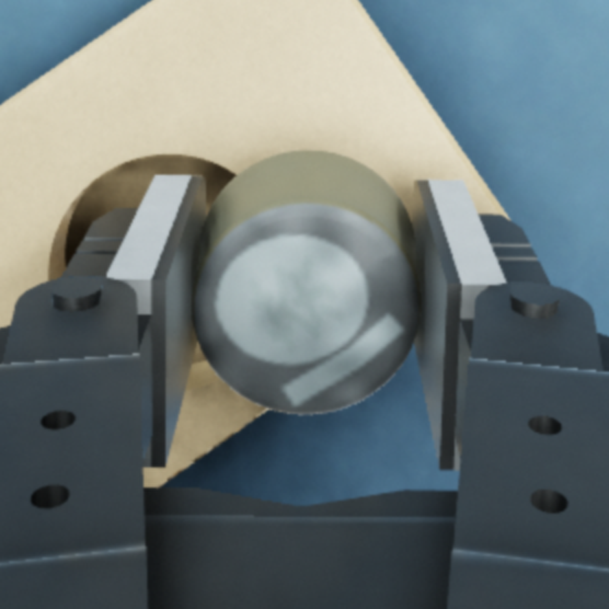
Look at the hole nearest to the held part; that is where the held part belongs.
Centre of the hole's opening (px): x=168, y=272
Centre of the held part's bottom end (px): x=308, y=252
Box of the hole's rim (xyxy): [48, 153, 287, 392]
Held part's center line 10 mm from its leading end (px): x=307, y=284
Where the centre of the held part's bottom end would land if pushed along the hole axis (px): x=307, y=244
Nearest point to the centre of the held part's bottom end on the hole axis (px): x=163, y=282
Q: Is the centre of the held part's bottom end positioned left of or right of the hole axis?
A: Right
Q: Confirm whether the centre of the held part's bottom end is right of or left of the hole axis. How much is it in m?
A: 0.0190 m right
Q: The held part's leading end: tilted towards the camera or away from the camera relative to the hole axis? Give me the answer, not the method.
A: Towards
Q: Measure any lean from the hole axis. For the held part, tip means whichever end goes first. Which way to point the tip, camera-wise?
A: Away from the camera.
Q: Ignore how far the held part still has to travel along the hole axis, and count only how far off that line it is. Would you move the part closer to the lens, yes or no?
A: No
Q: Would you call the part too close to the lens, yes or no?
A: Yes
